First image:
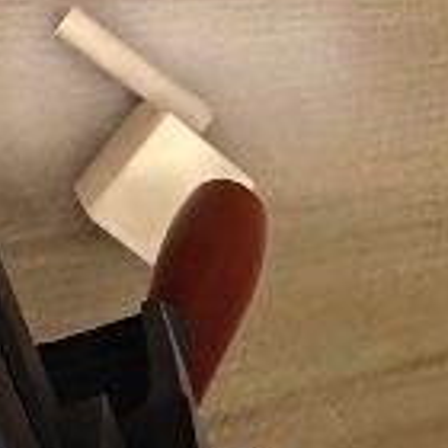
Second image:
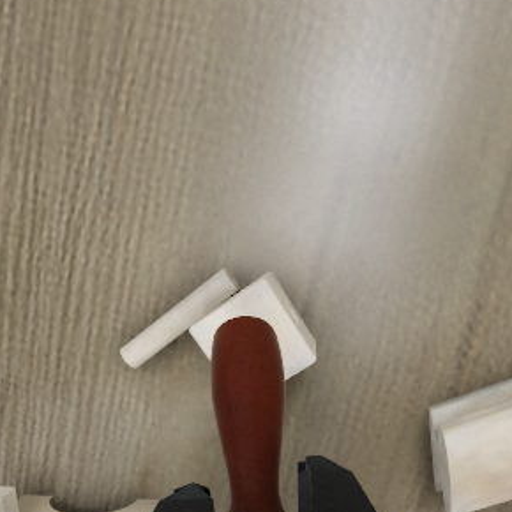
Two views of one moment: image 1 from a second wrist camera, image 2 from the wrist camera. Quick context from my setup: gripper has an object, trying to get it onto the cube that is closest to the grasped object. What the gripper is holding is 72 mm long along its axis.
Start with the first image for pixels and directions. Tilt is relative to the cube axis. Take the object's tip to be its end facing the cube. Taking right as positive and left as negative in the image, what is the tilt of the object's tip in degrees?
30°

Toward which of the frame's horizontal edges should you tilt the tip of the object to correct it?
Toward the bottom edge

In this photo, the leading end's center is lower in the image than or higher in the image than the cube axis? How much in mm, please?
Higher, 1.4 mm

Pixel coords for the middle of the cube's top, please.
x=175, y=199

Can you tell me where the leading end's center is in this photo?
x=226, y=214

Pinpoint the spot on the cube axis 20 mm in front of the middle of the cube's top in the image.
x=202, y=223

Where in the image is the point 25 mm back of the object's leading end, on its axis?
x=198, y=292

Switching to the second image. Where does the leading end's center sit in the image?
x=244, y=338

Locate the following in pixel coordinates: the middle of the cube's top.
x=251, y=344

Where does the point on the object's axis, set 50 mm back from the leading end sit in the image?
x=255, y=500

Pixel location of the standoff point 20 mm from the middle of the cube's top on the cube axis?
x=244, y=358

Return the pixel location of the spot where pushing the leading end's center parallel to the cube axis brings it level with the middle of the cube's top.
x=252, y=326

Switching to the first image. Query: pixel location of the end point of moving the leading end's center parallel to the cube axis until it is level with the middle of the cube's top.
x=197, y=192
